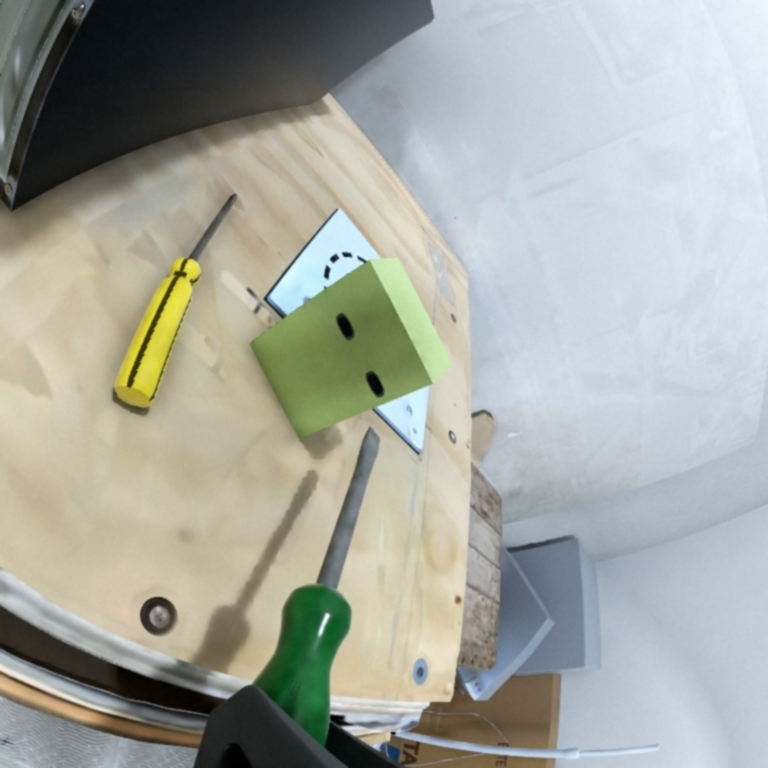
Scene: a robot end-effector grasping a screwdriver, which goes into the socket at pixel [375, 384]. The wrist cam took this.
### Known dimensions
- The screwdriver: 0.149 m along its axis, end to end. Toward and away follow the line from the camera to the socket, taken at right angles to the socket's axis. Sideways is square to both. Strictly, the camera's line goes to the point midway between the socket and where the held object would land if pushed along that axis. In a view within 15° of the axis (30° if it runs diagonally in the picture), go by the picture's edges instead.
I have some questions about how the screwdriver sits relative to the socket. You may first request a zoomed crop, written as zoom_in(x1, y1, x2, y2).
zoom_in(290, 350, 440, 500)
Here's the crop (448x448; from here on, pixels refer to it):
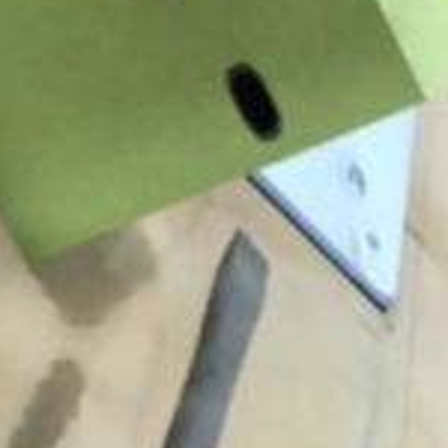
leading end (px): [252, 247]
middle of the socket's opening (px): [254, 102]
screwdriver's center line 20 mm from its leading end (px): [224, 338]
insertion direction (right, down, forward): [0.41, -0.31, 0.86]
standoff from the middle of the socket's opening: 2.3 mm
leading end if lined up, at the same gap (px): [246, 107]
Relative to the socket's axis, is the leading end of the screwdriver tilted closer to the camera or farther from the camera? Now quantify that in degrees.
5° farther
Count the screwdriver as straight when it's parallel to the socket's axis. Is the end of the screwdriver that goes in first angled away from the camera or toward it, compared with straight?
away
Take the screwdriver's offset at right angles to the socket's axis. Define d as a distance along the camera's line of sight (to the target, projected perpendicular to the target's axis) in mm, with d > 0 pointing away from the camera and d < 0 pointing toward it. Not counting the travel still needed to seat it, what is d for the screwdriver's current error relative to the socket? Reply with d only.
14.2
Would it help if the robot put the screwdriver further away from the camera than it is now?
No
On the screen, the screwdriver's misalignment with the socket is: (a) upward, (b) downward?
(b) downward
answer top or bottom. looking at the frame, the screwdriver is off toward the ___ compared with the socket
bottom
